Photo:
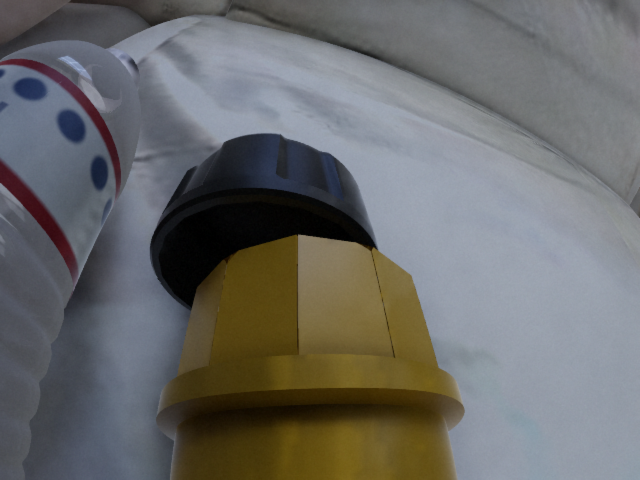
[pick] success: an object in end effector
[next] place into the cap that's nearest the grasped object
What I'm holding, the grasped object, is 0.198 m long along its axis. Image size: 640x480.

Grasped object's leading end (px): (306, 319)
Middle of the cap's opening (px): (263, 282)
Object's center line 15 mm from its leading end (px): (309, 386)
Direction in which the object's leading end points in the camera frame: [-0.05, -0.66, 0.75]
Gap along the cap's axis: 9.3 mm
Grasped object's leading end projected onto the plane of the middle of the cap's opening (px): (306, 282)
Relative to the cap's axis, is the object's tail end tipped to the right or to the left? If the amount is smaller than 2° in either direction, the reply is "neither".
neither
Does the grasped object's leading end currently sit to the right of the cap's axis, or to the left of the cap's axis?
Right
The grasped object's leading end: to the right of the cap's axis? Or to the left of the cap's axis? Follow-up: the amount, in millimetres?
9.6 mm right
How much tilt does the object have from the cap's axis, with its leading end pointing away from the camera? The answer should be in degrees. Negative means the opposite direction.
6
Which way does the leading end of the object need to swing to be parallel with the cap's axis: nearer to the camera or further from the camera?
Nearer
